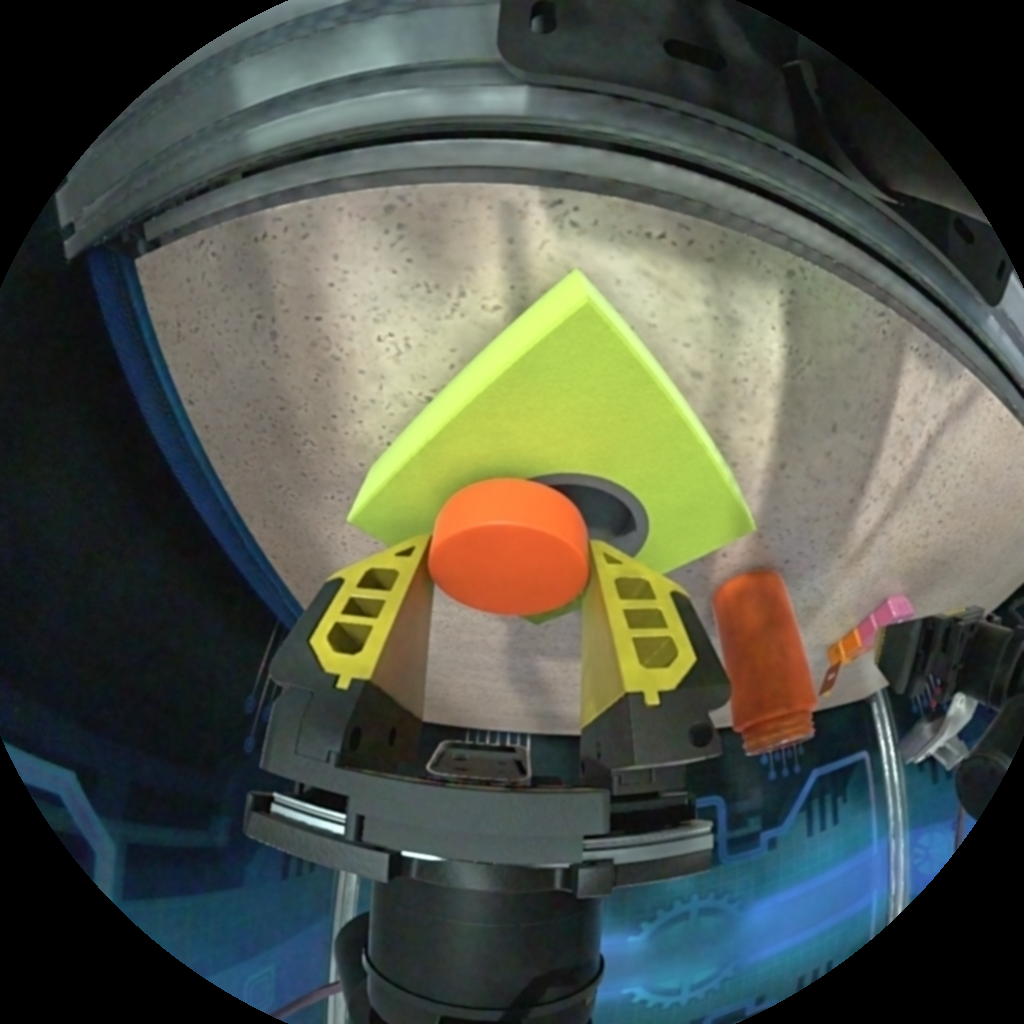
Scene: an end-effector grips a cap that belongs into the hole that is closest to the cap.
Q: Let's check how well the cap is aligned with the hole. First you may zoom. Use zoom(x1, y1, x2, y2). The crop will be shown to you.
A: zoom(270, 330, 670, 730)
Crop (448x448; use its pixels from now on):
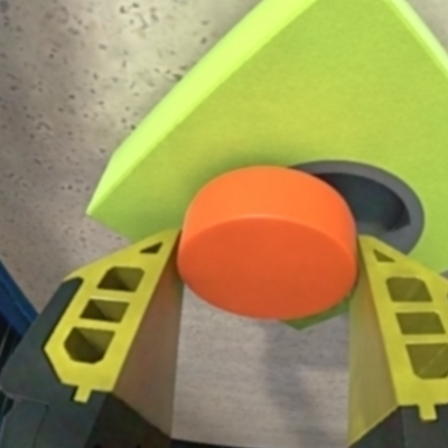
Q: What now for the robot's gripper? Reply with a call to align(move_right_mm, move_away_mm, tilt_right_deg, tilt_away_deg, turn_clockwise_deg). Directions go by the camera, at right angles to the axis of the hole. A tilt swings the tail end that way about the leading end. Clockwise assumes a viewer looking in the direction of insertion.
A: align(18.8, 6.5, -1, 1, 0)
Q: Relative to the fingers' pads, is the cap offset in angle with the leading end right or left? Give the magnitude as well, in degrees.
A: right, 1 deg
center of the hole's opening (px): (330, 231)
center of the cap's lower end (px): (270, 227)
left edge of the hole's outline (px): (250, 228)
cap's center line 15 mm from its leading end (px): (267, 268)
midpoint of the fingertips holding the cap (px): (269, 240)
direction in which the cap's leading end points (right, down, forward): [0.06, -0.72, 0.69]
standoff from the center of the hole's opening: 5 mm
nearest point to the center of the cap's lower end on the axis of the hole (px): (330, 243)
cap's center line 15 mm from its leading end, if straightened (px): (266, 268)
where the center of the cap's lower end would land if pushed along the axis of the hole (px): (271, 216)
